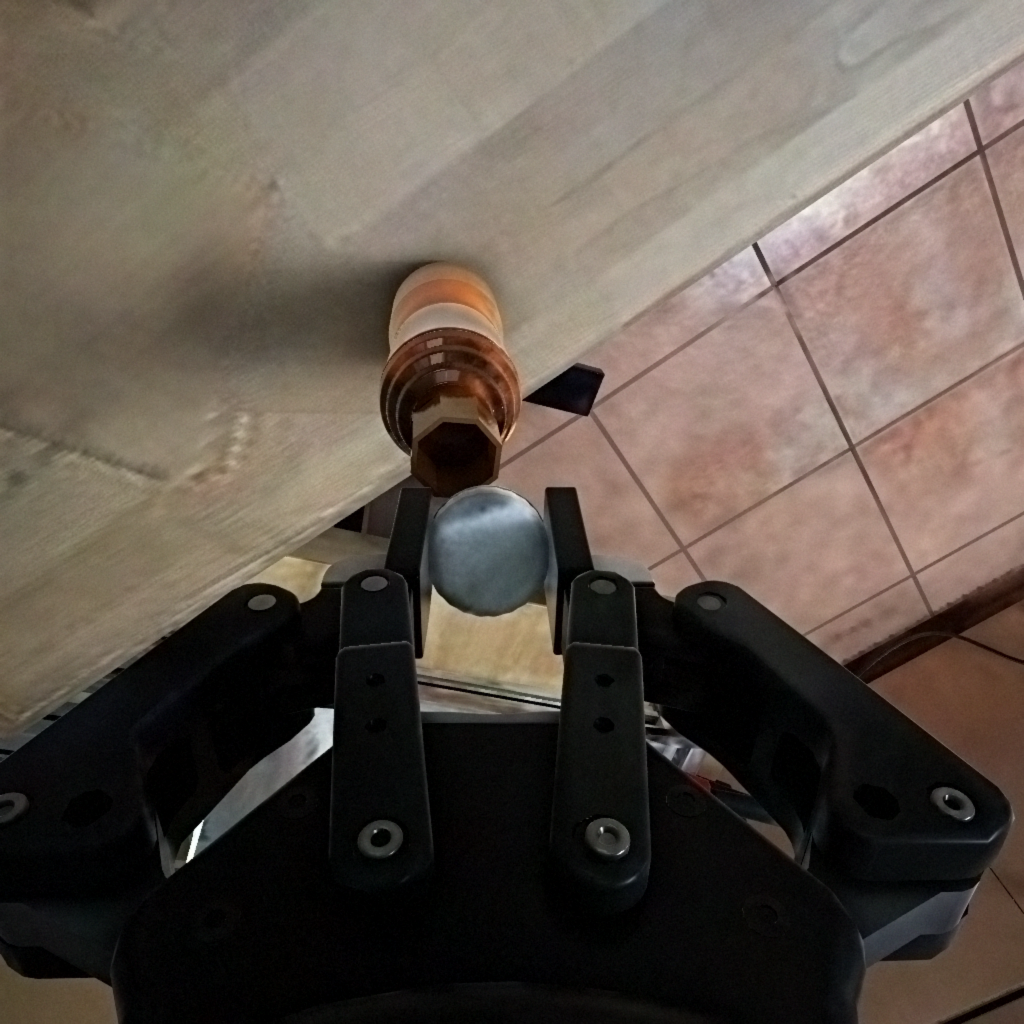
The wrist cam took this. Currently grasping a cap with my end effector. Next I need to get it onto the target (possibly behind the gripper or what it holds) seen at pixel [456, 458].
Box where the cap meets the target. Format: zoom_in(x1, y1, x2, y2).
zoom_in(340, 400, 640, 700)
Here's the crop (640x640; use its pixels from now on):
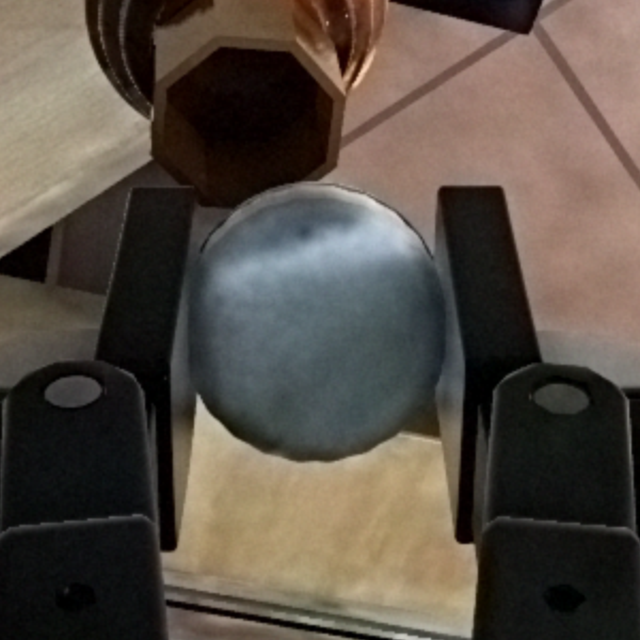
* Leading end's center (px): (314,310)
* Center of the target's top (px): (247,125)
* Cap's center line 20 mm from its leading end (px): (316,333)
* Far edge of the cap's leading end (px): (329,437)
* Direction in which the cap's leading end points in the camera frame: [-0.04, -0.07, 1.00]
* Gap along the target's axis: 19 mm
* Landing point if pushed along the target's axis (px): (302,230)
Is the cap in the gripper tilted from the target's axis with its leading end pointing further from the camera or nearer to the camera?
Further
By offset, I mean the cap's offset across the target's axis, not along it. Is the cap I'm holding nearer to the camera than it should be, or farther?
It's farther than it should be.
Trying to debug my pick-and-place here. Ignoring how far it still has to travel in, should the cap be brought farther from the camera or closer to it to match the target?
Closer
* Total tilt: 26°
